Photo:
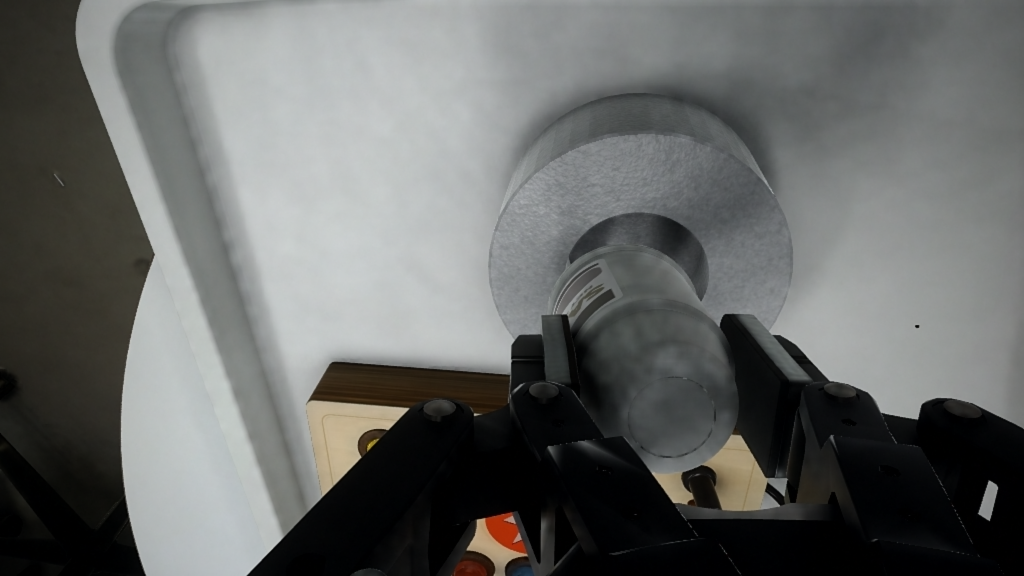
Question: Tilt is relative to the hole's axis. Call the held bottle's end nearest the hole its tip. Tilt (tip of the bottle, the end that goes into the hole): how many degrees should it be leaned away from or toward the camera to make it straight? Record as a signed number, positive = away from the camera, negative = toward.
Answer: -15.2°
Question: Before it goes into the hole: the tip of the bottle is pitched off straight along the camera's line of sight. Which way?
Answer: Away from the lens
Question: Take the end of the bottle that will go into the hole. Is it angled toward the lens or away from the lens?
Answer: Away from the lens
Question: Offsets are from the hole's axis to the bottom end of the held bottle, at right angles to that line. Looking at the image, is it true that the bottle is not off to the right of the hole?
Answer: Yes
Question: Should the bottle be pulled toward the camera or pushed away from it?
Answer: pushed
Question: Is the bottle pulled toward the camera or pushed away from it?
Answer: pulled
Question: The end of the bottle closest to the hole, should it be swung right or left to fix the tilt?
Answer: It should be swung right.
